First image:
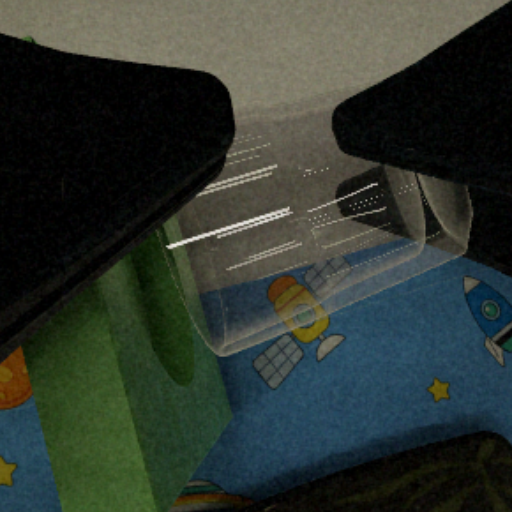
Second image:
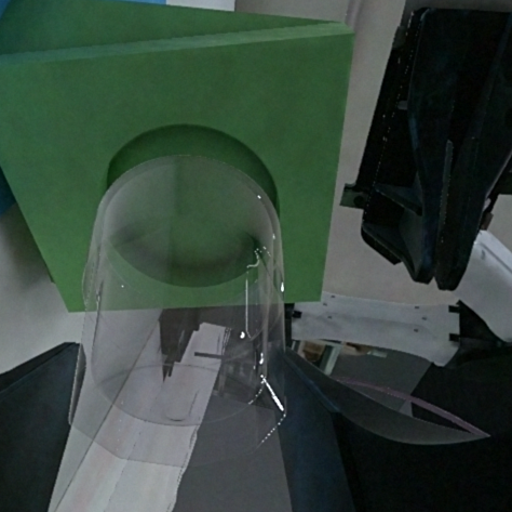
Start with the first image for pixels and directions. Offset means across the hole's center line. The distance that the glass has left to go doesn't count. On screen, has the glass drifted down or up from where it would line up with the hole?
Up

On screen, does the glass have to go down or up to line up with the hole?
Down

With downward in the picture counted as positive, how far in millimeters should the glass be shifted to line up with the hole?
+5 mm

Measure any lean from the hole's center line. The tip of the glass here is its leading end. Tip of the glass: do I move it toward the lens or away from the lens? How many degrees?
Toward the lens, 1.8°

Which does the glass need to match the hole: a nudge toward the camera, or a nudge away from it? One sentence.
It needs a nudge toward the camera.

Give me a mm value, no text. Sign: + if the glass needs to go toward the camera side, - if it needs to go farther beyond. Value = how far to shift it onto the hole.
1
